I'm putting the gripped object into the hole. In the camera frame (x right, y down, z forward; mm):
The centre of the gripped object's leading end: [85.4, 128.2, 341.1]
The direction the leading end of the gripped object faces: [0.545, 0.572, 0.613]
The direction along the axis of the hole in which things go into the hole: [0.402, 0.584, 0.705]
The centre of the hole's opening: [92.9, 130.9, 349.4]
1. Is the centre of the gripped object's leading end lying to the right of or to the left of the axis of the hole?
Left
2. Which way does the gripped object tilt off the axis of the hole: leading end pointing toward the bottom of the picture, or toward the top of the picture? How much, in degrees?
Down, 2.9°
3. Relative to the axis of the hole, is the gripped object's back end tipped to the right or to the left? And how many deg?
Left, 9.4°
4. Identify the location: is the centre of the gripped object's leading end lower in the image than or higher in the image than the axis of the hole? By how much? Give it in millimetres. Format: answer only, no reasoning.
Lower, 3.2 mm
